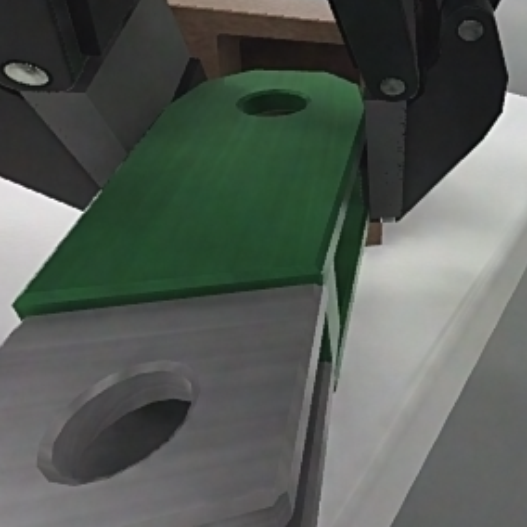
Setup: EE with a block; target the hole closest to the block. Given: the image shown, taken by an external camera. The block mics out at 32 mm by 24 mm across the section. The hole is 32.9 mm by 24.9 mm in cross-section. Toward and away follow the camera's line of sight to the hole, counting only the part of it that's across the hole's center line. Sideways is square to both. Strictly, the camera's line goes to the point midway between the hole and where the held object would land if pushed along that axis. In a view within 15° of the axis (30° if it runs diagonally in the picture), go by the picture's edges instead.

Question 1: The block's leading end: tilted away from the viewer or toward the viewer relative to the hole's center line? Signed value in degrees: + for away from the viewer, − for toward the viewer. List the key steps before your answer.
Leading end at (298,119)
50 mm back along its center line: (227,295)
If it were straight, that would be at (261,265)
The difference has a component of 34.4 px away from the viewer
At about 6.34 px/mm, that's 34.4 / 6.34 = 5.4 mm
Its rear end leans asin(5.4 / 50) = 6° that way, so its leading end points toward the viewer
Answer: -6
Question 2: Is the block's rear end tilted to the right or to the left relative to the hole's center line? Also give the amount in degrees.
left, 3 degrees
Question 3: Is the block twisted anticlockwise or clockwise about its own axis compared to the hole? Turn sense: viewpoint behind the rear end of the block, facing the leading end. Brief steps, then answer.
Across its leading end, its midline runs from (254,119) to (339,119)
Matched to the hole, that would run from (253,117) to (339,121)
So it's rolled about 4° anticlockwise
Answer: anticlockwise
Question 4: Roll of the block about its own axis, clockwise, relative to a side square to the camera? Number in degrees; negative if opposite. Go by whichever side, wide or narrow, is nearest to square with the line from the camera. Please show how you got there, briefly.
Across its leading end, its midline runs from (254,119) to (339,119)
Square to the camera, that would run from (255,106) to (337,131)
So it's rolled about 22° anticlockwise
Answer: -22
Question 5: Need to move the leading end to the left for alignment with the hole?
yes
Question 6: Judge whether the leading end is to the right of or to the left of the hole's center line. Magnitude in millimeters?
right, 2.5 mm
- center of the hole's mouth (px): (295,85)
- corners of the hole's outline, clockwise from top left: (216,33), (363,46), (361,128), (224,126)
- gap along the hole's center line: 24.5 mm
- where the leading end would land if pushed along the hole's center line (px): (306,84)
